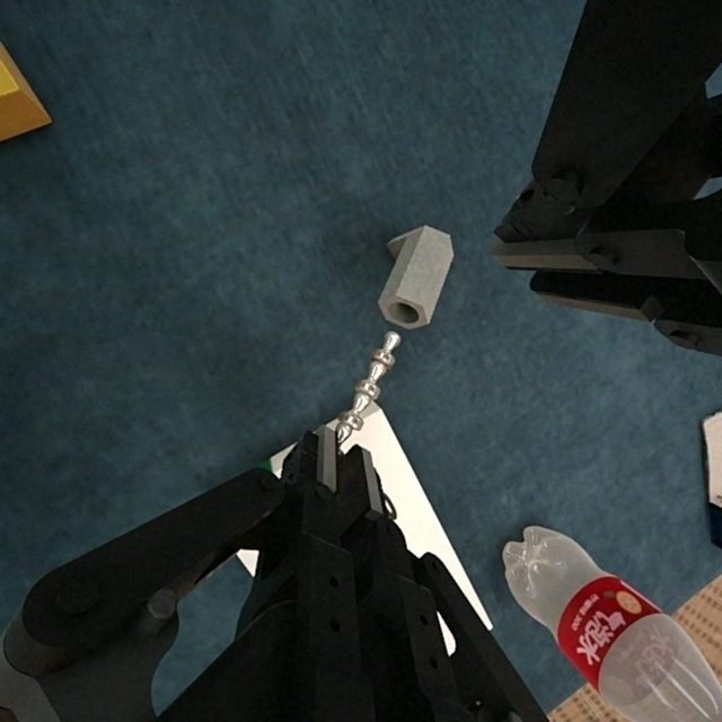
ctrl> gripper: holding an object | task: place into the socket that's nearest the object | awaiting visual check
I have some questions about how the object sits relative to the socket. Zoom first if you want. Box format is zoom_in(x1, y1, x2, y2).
zoom_in(320, 290, 470, 440)
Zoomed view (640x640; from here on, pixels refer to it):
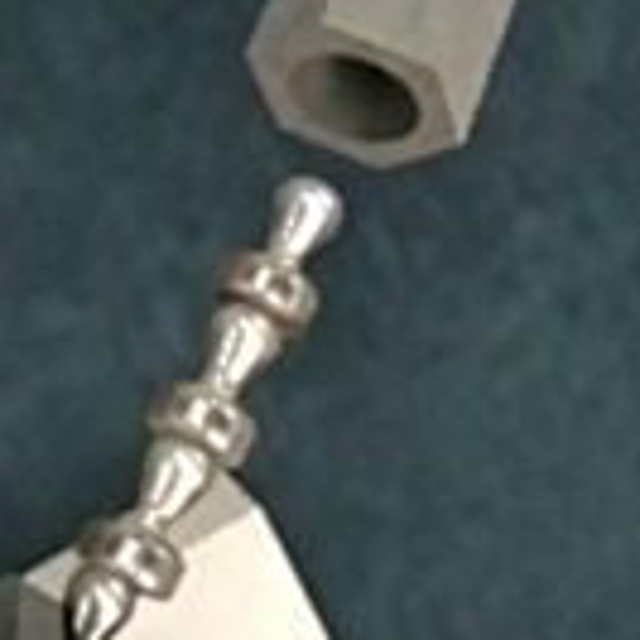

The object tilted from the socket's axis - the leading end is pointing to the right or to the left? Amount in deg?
4° right

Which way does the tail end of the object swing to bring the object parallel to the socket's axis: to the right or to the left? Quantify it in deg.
4° right

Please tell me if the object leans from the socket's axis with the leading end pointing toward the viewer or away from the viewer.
Toward

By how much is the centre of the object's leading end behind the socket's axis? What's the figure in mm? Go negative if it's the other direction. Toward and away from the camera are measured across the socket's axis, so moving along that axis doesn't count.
5.3

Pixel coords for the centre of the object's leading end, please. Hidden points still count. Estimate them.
[316, 190]

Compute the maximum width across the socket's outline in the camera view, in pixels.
139

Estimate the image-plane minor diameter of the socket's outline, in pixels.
80

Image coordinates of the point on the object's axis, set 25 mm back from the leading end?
[219, 384]

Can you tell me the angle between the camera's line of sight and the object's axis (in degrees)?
66

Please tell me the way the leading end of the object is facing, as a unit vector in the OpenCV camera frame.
[0.44, -0.84, 0.30]

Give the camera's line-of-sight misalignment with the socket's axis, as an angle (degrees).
56

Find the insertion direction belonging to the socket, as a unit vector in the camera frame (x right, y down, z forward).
[0.36, -0.83, 0.42]

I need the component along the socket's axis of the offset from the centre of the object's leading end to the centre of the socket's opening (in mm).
9.3

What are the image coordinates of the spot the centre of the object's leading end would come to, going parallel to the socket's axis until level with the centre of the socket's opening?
[343, 124]
